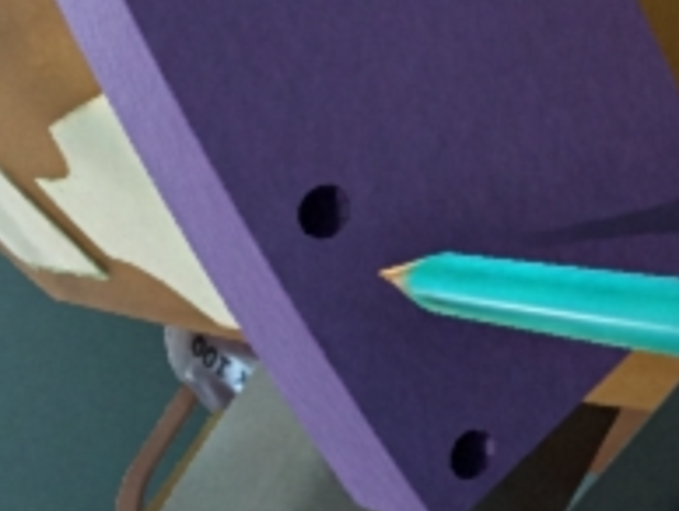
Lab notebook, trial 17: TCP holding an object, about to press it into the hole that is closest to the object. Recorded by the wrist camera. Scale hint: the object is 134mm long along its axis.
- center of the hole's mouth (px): [324, 211]
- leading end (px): [381, 272]
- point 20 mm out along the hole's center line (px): [395, 202]
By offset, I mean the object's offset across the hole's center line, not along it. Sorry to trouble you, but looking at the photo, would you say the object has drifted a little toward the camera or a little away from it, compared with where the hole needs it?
away
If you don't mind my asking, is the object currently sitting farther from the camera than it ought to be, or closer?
farther
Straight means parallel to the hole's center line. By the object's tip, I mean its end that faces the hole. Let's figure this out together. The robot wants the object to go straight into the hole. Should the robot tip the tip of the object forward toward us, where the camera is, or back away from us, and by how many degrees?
Back away from us, 1.9 degrees.
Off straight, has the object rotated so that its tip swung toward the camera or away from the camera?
Toward the camera
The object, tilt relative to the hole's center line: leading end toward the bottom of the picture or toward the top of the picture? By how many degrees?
up, 5.4°
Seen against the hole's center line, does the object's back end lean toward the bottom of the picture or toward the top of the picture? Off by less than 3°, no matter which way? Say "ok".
down
